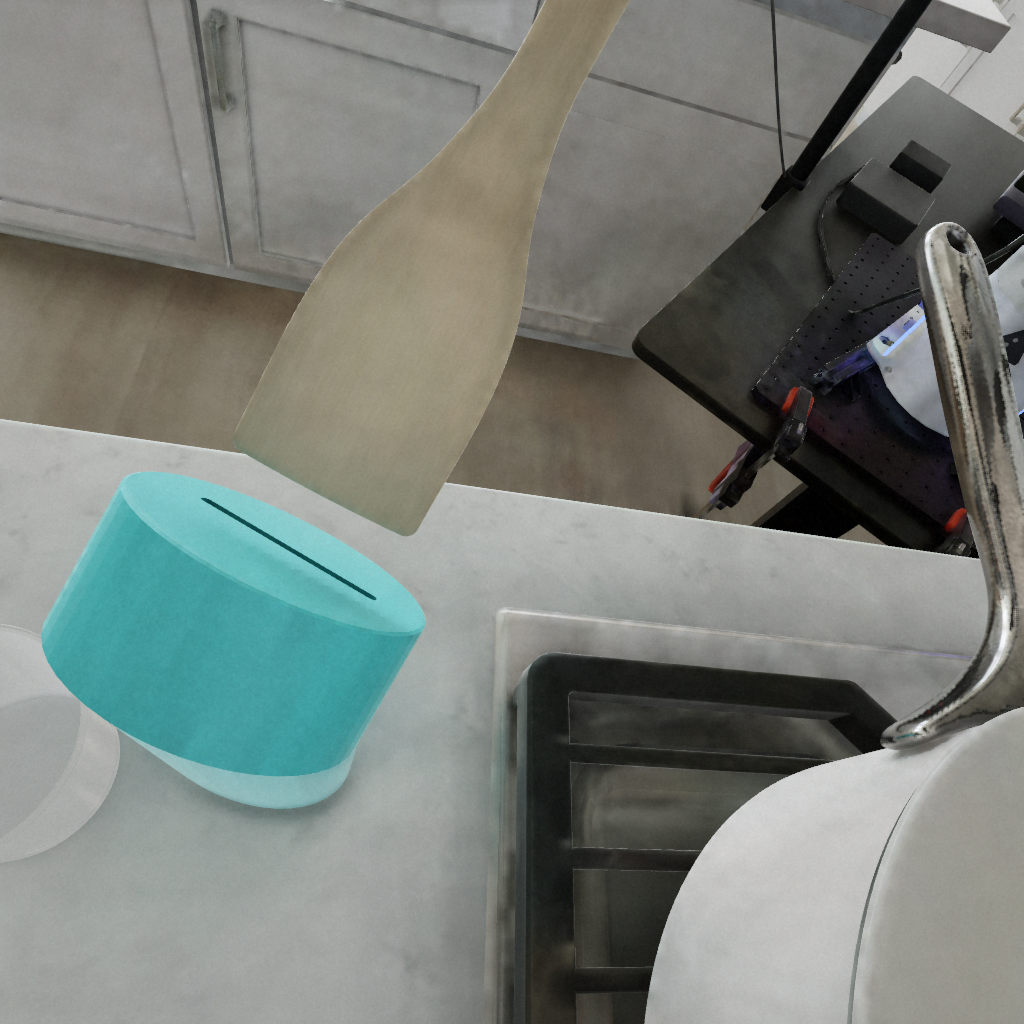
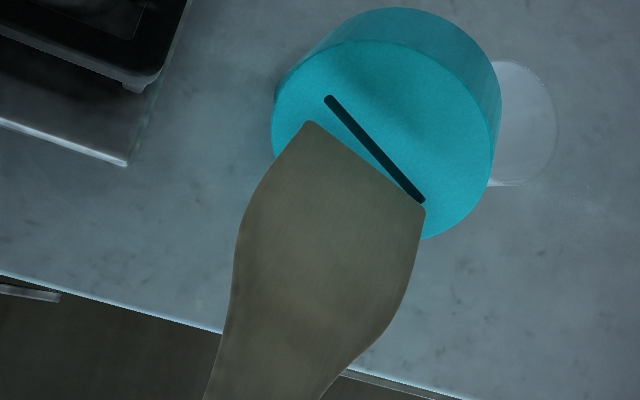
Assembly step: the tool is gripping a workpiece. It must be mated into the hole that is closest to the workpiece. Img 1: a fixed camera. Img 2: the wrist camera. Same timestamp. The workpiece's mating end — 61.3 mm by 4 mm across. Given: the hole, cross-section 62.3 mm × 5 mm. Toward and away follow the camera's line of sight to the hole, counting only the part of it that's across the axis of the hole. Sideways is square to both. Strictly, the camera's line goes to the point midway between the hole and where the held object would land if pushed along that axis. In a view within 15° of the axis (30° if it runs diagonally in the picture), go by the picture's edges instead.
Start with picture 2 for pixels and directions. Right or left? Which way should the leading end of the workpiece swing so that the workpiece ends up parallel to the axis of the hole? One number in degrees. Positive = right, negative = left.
+1
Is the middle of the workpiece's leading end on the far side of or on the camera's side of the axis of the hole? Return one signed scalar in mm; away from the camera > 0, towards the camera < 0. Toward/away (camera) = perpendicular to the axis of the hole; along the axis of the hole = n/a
-5
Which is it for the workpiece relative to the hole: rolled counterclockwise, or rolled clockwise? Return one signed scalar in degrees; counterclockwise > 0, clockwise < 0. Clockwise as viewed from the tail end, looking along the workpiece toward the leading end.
+10
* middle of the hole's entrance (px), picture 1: (288, 548)
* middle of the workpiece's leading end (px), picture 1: (320, 495)
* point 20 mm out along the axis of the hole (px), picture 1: (320, 492)
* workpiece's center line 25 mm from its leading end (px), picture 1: (360, 422)
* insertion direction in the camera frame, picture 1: [-0.50, 0.87, 0.04]
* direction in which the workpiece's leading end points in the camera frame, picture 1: [-0.49, 0.87, 0.04]
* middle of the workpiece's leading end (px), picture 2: (368, 164)
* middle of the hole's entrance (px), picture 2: (375, 150)
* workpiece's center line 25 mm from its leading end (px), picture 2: (351, 198)
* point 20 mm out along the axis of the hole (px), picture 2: (363, 174)
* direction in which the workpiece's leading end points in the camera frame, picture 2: [0.30, -0.54, 0.79]
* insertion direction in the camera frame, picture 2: [0.31, -0.53, 0.79]
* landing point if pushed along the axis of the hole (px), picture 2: (380, 142)
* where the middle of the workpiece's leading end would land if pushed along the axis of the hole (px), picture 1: (288, 552)
